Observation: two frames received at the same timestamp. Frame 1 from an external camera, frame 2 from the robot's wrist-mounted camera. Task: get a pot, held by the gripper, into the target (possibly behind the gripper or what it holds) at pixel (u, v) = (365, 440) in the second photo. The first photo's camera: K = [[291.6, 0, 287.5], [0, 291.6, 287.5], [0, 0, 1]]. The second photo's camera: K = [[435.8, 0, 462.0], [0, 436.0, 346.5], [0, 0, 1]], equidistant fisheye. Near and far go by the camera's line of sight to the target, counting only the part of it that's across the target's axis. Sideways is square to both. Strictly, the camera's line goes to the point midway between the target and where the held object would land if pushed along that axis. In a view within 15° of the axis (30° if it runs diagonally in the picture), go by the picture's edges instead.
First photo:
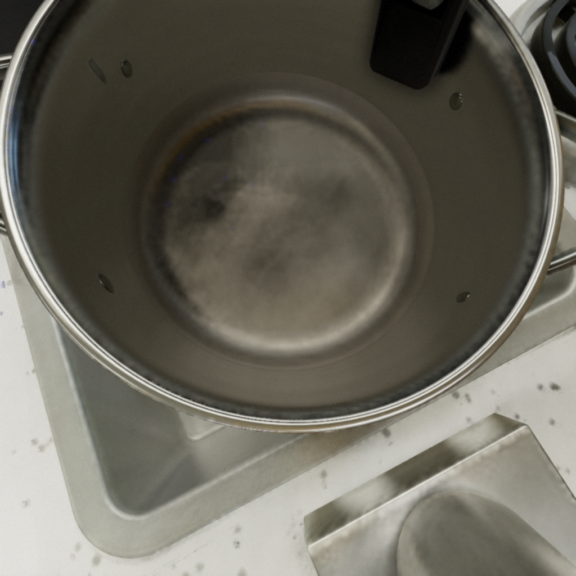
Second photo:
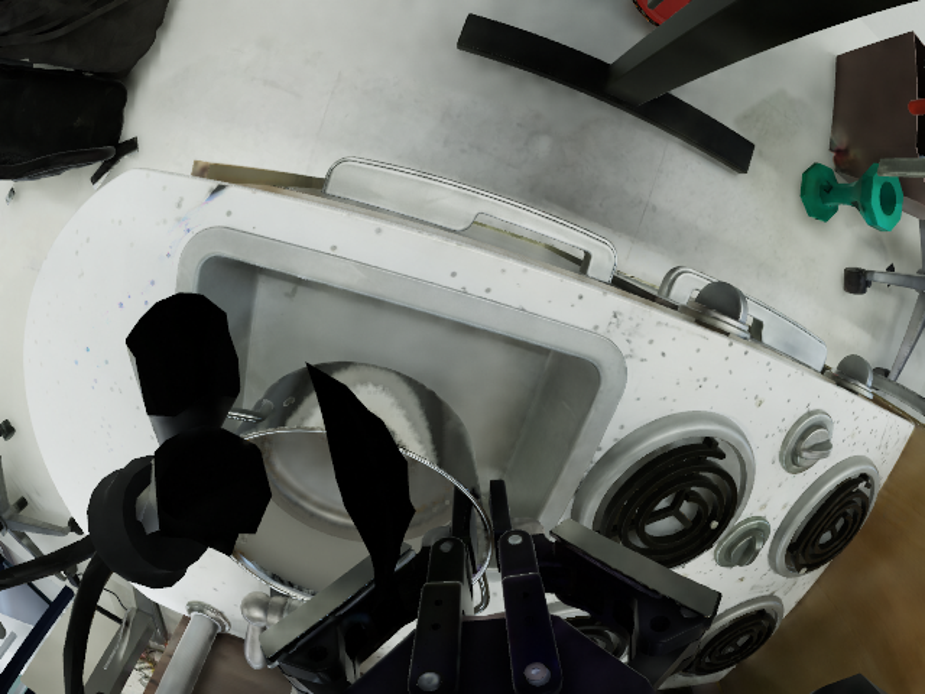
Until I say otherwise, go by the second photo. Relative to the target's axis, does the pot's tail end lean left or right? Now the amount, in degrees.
Right, 4°
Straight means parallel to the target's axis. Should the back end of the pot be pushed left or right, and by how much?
Left, 4°
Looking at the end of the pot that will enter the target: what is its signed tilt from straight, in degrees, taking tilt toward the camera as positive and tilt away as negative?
8°
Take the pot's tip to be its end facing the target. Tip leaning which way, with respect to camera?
Toward the camera.
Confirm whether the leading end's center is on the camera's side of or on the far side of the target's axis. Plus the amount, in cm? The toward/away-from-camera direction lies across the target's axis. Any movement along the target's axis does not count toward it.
Camera's side, 0.1 cm
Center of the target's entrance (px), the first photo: (286, 240)
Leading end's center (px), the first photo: (283, 225)
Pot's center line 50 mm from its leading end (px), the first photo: (297, 161)
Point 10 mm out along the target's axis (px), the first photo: (285, 231)
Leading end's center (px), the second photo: (361, 451)
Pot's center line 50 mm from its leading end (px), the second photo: (344, 525)
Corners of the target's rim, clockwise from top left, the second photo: (199, 249), (610, 365), (508, 572), (189, 484)
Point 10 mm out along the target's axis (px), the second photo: (362, 449)
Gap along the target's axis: 1.4 cm
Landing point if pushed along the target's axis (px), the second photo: (365, 438)
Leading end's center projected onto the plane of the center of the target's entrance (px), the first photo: (284, 238)
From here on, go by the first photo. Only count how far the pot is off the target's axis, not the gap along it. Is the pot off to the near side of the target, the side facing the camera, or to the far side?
far
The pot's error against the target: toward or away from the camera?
Away
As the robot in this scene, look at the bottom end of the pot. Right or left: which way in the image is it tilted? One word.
left
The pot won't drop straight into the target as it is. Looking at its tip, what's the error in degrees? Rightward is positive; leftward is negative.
-6°
